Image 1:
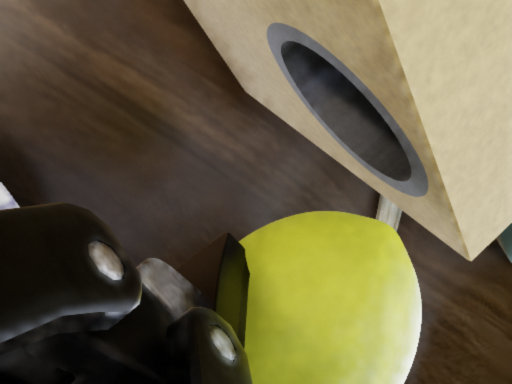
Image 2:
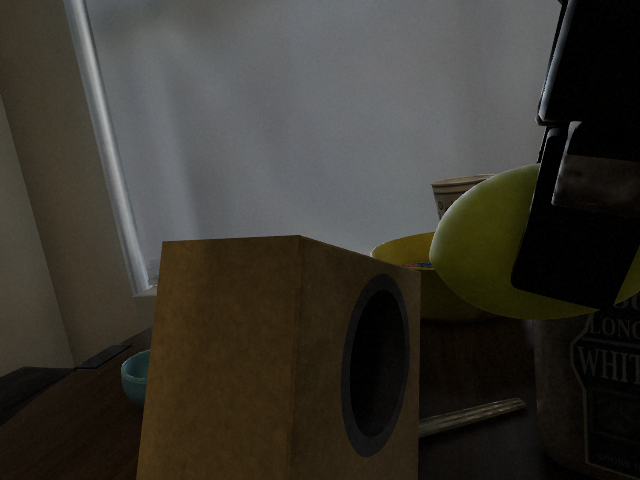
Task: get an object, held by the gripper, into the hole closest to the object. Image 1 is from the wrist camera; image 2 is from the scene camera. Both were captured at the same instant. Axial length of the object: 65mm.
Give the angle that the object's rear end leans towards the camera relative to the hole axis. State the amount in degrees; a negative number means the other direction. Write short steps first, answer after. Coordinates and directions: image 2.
Leading end at [430, 257]
20 mm back along its center line: [493, 249]
If it were straight, that would be at [494, 257]
The difference has a component of 0.7 px closer to the camera
At about 0.64 px/mm, that's 0.7 / 0.64 = 1.1 mm
Its rear end leans asin(1.1 / 20) = 3° that way, so its leading end points farther from the camera
Final answer: 3
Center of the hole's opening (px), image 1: [343, 113]
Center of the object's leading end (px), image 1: [391, 228]
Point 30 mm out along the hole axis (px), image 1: [260, 189]
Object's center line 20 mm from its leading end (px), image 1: [332, 294]
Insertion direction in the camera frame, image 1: [0.73, -0.68, 0.06]
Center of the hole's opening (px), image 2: [381, 360]
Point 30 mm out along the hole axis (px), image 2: [475, 372]
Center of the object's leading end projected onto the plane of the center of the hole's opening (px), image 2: [385, 258]
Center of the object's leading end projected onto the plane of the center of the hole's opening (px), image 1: [442, 180]
